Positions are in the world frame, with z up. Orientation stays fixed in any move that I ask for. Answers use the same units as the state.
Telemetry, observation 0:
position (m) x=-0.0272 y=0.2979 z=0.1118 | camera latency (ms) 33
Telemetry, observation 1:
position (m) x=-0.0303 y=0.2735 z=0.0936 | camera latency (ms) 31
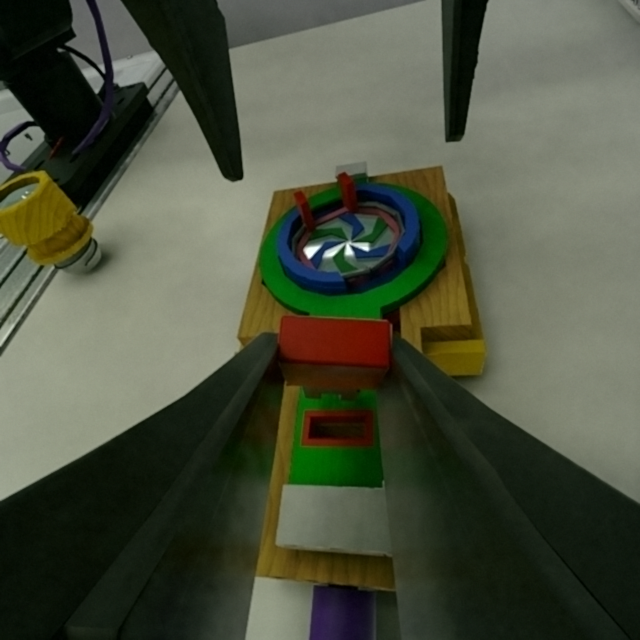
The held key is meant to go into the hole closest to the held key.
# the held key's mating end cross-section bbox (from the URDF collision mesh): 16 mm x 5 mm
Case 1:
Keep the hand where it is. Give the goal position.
x=-0.0303 y=0.2735 z=0.0936
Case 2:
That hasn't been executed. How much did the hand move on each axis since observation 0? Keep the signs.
x=-0.0031 y=-0.0244 z=-0.0182
